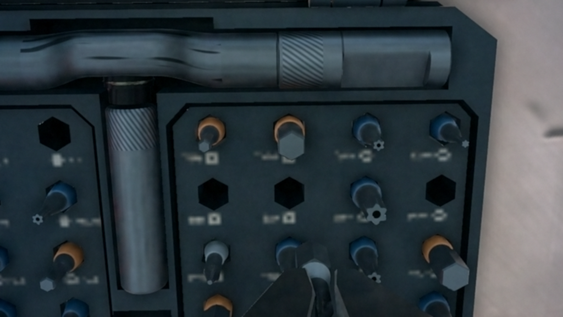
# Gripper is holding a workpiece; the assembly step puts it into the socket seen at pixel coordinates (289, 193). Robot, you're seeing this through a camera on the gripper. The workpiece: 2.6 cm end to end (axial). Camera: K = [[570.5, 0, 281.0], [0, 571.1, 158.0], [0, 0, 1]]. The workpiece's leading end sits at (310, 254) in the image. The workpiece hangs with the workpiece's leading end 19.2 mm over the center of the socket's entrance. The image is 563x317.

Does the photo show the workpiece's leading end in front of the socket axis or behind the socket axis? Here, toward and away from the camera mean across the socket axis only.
Behind
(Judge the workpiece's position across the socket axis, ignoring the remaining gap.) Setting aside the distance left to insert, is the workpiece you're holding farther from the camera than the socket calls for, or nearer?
Farther
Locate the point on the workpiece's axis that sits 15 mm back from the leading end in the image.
(316, 290)
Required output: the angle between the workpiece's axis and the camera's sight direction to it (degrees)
26 degrees
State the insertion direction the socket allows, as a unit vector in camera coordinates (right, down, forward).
[-0.02, -0.26, 0.96]
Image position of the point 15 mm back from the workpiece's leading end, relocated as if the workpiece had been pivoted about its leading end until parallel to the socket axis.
(316, 289)
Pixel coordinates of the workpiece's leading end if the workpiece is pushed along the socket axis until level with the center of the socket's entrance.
(305, 220)
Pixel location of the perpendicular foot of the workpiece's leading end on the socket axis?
(292, 223)
